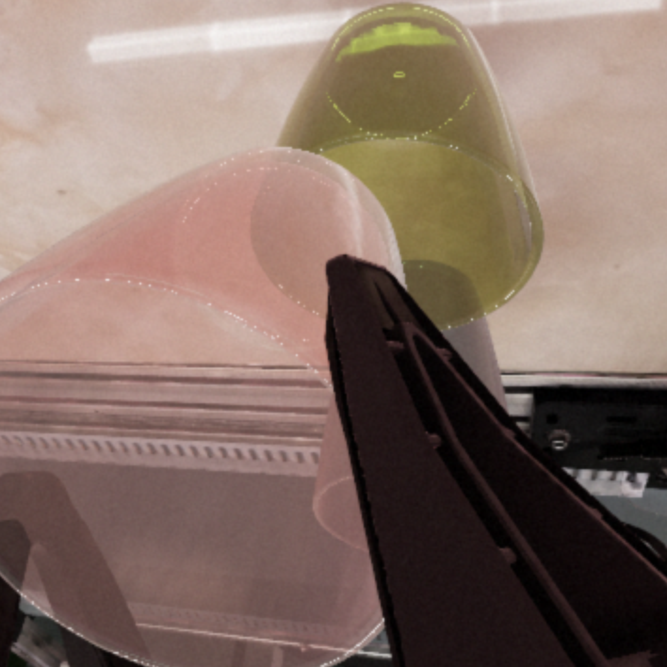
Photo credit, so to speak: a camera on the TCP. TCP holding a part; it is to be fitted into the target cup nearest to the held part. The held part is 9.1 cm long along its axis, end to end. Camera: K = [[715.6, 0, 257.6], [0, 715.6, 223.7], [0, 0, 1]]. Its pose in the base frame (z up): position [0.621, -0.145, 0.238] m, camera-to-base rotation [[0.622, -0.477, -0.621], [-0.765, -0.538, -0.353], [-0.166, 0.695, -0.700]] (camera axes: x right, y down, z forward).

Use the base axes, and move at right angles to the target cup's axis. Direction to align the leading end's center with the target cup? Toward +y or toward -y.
-y

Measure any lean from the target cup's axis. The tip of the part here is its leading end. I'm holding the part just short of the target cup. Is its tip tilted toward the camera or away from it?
Away from the camera.

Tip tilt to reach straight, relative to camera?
20° toward the camera.

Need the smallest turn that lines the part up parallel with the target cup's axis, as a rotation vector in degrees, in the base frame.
[18, -11, 0]

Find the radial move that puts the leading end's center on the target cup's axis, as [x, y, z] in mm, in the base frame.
[11.0, -28.7, 0.0]

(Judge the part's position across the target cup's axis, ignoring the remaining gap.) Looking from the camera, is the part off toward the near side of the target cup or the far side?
Near side

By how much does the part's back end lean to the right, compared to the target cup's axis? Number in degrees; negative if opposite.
-7

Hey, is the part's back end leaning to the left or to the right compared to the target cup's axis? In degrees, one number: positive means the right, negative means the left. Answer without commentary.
-7

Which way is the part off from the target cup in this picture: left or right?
left

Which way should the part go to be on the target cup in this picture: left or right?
right

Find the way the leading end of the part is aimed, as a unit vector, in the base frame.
[-0.19, -0.30, -0.94]

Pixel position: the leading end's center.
[283, 253]

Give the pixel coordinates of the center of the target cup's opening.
[390, 248]

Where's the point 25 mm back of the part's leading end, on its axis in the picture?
[258, 299]

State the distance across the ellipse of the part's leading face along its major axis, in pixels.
228

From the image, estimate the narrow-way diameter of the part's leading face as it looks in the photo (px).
197

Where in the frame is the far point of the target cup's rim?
[374, 329]

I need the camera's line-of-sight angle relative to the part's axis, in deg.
30

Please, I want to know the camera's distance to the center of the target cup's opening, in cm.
21.1 cm

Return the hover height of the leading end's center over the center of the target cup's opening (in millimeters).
16.2

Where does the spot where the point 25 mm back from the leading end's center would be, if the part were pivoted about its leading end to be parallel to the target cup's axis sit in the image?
[269, 327]

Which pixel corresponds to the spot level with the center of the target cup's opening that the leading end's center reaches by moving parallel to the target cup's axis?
[291, 212]
